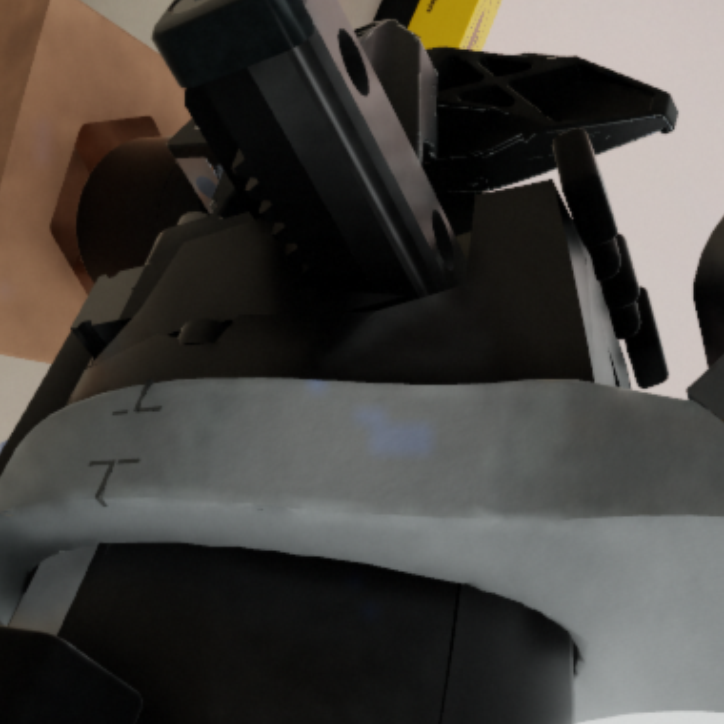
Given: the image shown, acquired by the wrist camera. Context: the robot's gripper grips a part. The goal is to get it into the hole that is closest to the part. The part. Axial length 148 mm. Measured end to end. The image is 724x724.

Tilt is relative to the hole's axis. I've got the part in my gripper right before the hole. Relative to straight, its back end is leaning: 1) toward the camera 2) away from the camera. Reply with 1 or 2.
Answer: 1
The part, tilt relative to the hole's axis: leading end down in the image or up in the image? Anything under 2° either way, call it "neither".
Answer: neither
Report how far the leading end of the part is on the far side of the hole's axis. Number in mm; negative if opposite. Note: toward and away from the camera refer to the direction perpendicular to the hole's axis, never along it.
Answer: -1
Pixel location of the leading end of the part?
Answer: [146, 223]
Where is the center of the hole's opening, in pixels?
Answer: [125, 210]
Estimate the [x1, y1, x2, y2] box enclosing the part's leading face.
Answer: [72, 138, 210, 307]
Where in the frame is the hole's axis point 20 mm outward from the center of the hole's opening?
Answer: [180, 213]
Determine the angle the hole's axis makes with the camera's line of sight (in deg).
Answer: 50
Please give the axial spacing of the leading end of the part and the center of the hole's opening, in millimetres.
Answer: 9
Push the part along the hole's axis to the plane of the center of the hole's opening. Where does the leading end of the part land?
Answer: [122, 221]
